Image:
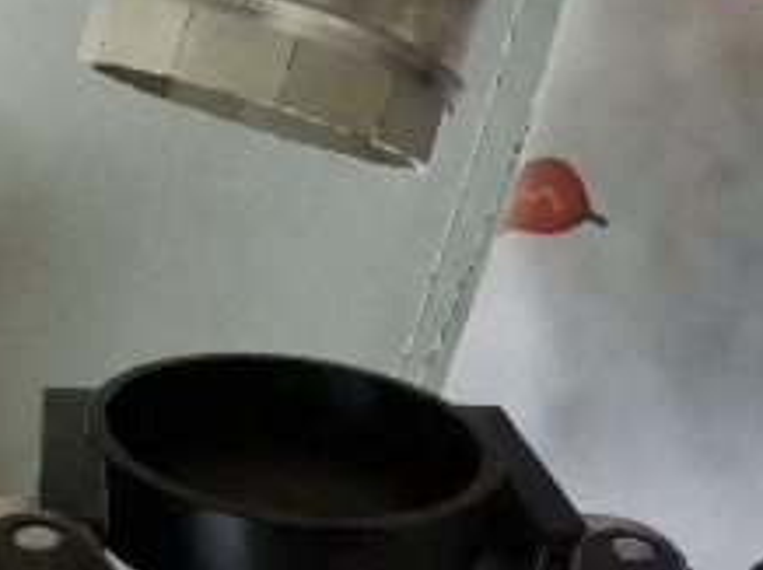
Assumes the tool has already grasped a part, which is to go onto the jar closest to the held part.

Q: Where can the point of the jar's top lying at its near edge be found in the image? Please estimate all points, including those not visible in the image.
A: [249, 97]
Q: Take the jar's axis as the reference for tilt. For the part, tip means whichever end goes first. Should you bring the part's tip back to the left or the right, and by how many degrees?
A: The right, 10°
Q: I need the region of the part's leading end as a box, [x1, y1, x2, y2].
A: [85, 351, 502, 528]
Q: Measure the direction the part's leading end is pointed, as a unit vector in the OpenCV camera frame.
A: [0.06, -0.93, -0.35]
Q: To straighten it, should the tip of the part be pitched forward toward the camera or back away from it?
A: The tip should be pitched back away from the camera.
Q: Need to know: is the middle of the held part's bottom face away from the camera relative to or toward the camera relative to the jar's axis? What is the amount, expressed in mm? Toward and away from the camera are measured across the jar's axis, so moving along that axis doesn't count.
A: Unclear from this view: probably between 6.0 mm toward and 13.0 mm away. I'd look again from closer, or from another side.
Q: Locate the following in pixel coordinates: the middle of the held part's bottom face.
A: [295, 427]
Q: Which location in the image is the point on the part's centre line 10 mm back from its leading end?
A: [284, 502]
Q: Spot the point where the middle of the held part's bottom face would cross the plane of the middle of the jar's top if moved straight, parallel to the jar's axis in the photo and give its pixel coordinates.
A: [382, 156]
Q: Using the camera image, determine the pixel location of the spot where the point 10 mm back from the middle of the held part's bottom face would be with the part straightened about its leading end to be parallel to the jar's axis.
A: [268, 505]
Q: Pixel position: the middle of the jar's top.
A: [254, 116]
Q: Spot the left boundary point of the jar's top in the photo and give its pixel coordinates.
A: [79, 64]
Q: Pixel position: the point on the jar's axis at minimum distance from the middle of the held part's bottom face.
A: [170, 385]
